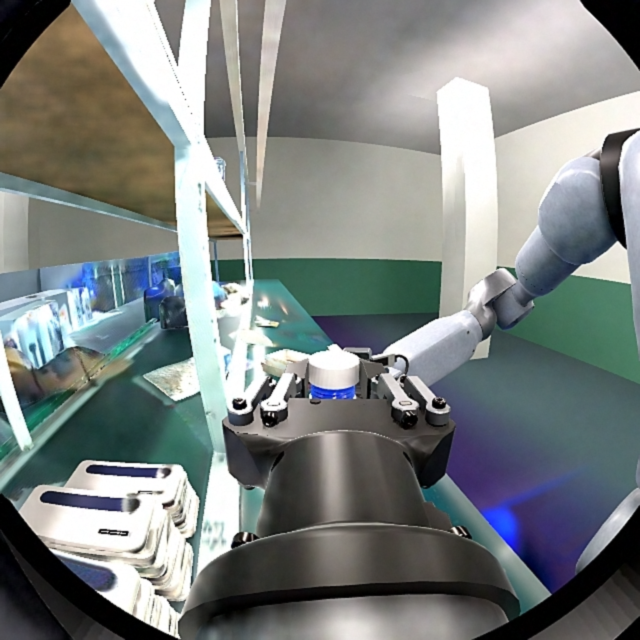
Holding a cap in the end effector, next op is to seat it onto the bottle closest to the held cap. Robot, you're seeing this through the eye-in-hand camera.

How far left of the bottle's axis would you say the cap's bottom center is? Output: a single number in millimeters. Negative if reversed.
-0.3

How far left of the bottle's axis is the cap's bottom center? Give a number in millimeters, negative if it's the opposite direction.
-0.3

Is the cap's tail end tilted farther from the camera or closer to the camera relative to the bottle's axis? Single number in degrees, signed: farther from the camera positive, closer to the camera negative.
-2

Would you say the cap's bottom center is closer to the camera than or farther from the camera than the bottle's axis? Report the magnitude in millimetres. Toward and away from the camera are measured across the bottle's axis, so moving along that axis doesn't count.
1.7 mm closer

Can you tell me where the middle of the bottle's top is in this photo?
(333, 381)

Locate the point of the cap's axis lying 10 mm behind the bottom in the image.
(333, 365)

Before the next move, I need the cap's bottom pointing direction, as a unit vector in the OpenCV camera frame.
[-0.01, 0.97, 0.23]

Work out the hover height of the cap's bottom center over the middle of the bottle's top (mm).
3.0

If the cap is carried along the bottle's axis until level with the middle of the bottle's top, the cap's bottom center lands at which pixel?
(333, 382)
